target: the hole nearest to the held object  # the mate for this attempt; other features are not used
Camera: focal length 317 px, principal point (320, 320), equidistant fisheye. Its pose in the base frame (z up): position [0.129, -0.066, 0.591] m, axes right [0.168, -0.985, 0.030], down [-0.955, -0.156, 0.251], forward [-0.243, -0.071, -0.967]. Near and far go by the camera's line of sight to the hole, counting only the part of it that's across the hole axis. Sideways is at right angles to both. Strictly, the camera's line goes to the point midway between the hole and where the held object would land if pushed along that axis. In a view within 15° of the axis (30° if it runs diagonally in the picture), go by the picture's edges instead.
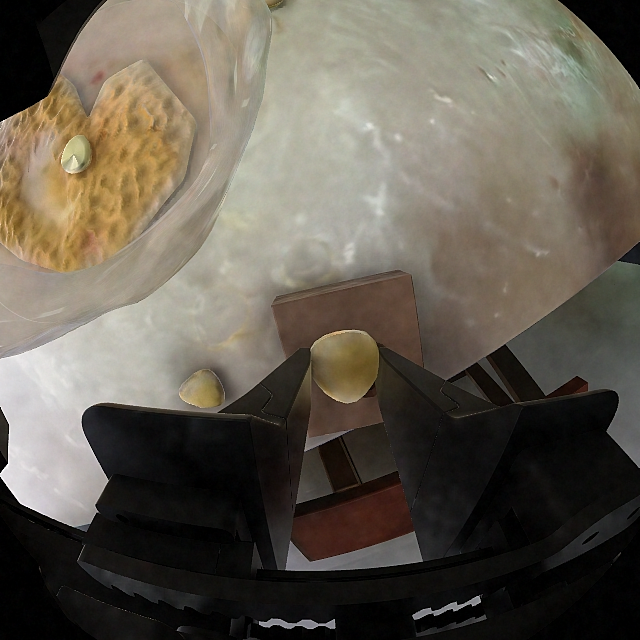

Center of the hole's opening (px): (366, 370)
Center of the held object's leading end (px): (345, 359)
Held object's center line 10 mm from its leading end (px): (348, 375)
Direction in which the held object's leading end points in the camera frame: [-0.03, -0.44, 0.90]
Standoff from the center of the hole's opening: 33 mm
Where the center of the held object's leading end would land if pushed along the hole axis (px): (337, 332)
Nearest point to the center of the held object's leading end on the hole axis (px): (380, 404)

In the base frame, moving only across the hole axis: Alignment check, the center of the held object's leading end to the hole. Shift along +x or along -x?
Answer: -x

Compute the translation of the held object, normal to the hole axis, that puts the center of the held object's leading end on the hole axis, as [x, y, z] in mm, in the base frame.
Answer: [-16.7, -17.5, 0.0]

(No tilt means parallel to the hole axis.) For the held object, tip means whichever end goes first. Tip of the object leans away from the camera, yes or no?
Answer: No

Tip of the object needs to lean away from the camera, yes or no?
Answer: Yes

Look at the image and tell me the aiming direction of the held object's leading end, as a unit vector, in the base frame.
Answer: [0.20, 0.03, -0.98]

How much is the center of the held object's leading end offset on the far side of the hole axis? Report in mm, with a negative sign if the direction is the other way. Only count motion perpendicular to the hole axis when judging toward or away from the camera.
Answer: -23

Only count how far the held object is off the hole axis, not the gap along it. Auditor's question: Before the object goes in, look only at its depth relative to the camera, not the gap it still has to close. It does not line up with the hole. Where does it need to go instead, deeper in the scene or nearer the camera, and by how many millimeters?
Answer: Deeper in the scene, 23 mm

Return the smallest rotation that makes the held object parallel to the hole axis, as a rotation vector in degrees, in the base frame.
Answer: [-2, 11, 0]
